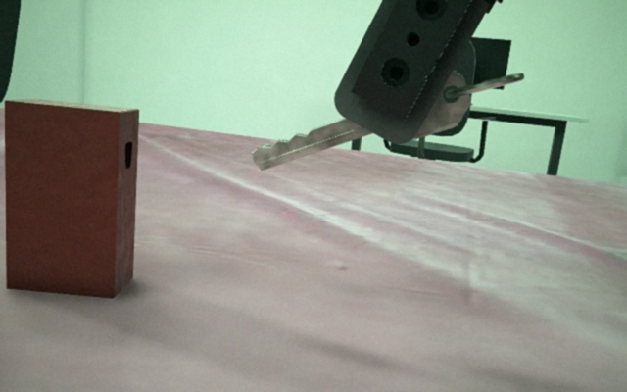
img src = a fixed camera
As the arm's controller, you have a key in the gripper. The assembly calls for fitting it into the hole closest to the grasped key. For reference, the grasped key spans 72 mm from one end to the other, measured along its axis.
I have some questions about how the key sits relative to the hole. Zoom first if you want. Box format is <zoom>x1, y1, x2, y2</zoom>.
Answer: <zoom>60, 10, 350, 300</zoom>
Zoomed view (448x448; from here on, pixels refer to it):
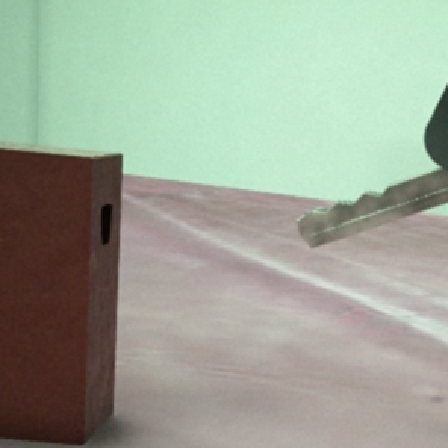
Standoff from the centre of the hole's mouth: 35 mm
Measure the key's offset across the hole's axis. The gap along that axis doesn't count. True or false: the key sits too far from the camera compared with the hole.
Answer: False
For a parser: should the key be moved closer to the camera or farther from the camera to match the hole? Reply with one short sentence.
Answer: It should be moved farther from the camera.
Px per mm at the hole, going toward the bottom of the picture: 5.6
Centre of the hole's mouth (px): [106, 224]
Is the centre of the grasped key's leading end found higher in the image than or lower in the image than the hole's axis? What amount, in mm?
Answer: 2 mm higher
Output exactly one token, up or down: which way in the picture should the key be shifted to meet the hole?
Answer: down
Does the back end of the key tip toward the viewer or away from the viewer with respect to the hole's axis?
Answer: Toward
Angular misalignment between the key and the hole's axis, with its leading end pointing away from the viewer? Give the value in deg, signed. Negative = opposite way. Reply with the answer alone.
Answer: 15.7
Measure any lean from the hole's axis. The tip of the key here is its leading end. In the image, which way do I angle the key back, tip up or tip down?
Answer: Tip up
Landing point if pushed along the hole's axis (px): [104, 213]
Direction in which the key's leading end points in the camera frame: [-0.92, 0.29, 0.25]
